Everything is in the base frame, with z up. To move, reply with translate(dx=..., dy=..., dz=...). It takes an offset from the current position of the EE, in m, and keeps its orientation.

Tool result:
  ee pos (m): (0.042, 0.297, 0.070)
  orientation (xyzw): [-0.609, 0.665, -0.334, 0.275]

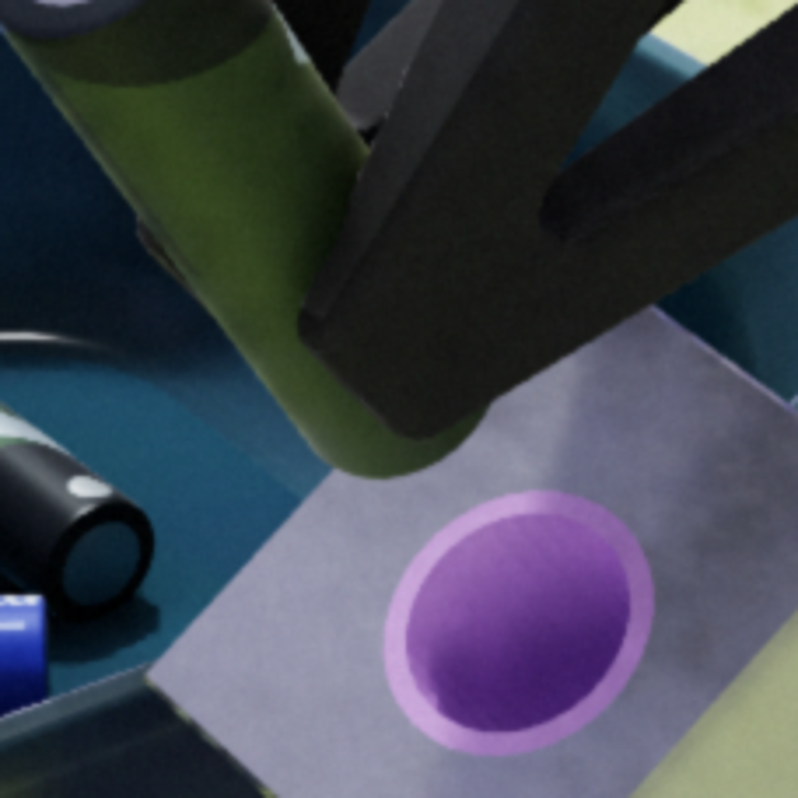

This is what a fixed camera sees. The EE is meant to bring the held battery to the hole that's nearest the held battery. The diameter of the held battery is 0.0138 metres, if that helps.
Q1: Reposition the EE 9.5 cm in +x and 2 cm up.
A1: translate(dx=0.095, dy=0.000, dz=0.020)
